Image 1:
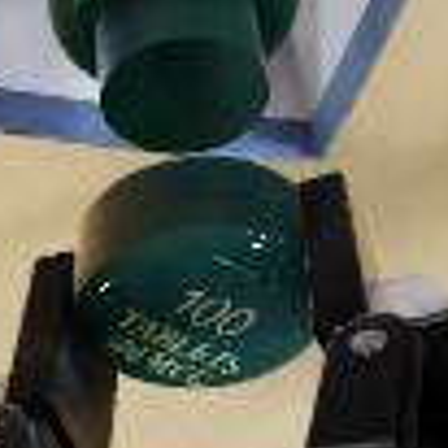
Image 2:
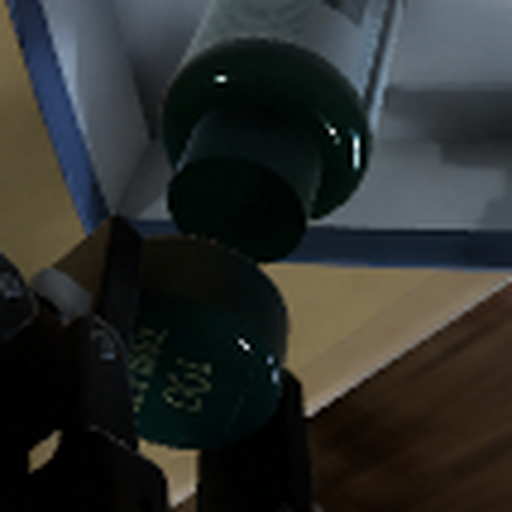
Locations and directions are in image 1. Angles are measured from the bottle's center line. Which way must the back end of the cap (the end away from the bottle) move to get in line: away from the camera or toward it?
Away from the camera
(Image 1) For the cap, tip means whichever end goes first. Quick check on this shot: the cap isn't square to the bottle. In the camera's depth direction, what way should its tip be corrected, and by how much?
Toward the camera, 5°
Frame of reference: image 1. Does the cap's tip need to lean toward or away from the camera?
It needs to lean toward the camera.
